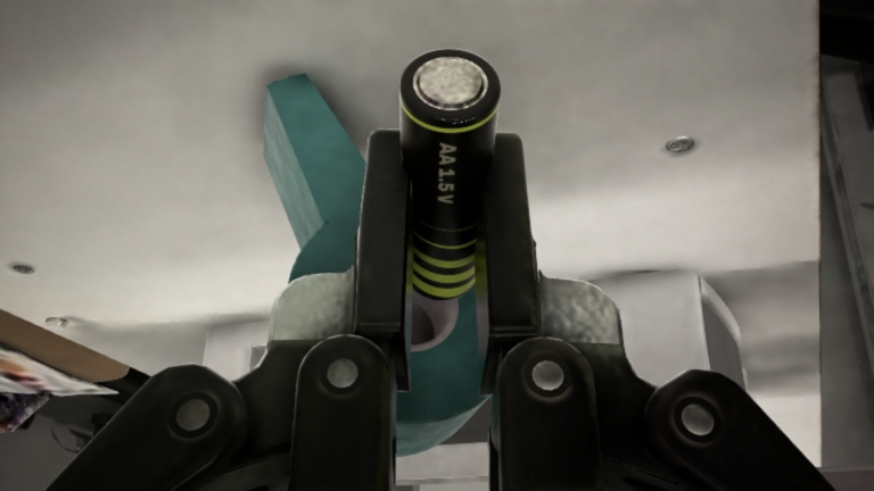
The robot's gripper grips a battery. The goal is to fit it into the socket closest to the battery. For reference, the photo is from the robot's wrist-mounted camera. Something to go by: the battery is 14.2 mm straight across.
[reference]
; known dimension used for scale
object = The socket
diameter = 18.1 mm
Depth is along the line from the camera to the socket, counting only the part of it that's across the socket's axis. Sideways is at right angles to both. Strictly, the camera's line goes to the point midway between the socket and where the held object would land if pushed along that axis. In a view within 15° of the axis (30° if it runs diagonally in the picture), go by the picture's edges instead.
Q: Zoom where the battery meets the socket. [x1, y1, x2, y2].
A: [270, 40, 640, 410]
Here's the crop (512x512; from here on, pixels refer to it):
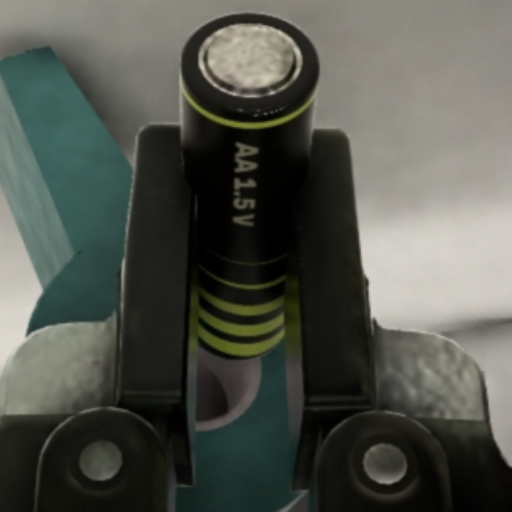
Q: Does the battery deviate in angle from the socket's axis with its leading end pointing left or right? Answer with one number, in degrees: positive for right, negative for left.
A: 12
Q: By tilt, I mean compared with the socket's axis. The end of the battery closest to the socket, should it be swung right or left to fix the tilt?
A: It should be swung left.
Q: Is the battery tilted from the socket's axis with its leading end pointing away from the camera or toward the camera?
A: Toward
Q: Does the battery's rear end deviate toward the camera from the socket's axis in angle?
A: No
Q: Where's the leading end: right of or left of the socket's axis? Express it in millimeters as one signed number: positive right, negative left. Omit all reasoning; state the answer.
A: 3.0
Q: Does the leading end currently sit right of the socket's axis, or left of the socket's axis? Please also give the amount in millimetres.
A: 3.0 mm right
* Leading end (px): (237,322)
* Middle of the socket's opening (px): (192,364)
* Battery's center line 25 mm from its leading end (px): (242,212)
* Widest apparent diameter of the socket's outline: 122 px
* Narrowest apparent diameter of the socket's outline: 111 px
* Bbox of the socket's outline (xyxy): [132, 308, 252, 421]
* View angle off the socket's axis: 24°
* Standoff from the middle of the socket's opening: 16.8 mm
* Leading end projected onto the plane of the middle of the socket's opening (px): (213,368)
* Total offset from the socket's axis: 3.2 mm
